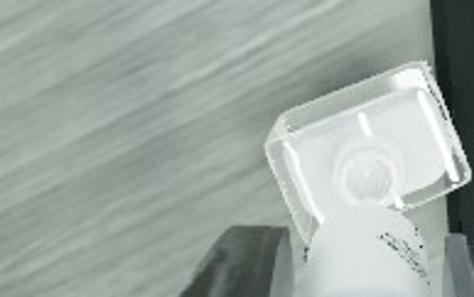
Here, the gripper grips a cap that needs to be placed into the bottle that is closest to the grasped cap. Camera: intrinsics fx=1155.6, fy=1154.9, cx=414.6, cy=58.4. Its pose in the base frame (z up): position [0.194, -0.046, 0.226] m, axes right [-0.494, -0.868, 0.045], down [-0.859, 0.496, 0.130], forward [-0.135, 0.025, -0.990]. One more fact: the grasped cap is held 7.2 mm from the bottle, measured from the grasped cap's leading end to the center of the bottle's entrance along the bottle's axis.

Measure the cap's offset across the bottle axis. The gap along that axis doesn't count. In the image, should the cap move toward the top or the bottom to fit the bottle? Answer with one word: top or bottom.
top

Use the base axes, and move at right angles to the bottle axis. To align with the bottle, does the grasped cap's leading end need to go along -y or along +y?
-y

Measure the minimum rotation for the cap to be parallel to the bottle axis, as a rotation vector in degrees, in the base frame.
[1, 1, 0]

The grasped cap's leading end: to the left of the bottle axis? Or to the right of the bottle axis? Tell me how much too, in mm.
0.1 mm left

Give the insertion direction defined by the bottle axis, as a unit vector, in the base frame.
[0.00, 0.00, -1.00]

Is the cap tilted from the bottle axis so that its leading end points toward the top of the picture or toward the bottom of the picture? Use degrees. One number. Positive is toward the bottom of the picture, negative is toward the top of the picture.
-1.4

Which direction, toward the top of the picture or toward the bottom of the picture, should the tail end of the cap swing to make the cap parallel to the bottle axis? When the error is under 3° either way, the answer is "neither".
neither

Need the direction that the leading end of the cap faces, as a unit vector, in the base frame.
[0.02, -0.02, -1.00]

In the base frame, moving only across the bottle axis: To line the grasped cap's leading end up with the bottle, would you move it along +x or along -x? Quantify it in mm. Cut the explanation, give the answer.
1.7 mm +x

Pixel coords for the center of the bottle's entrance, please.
(369, 181)

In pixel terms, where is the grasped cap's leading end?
(368, 204)

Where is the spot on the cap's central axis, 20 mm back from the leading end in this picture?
(367, 244)

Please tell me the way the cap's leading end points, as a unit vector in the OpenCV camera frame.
[-0.03, -0.15, 0.99]

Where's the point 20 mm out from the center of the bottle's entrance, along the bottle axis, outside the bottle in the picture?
(369, 213)

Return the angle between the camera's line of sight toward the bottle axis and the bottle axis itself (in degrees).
13.5

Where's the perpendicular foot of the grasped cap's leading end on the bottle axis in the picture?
(369, 191)

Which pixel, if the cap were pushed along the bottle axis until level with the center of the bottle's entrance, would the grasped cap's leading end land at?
(368, 193)

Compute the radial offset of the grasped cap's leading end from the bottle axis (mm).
2.0
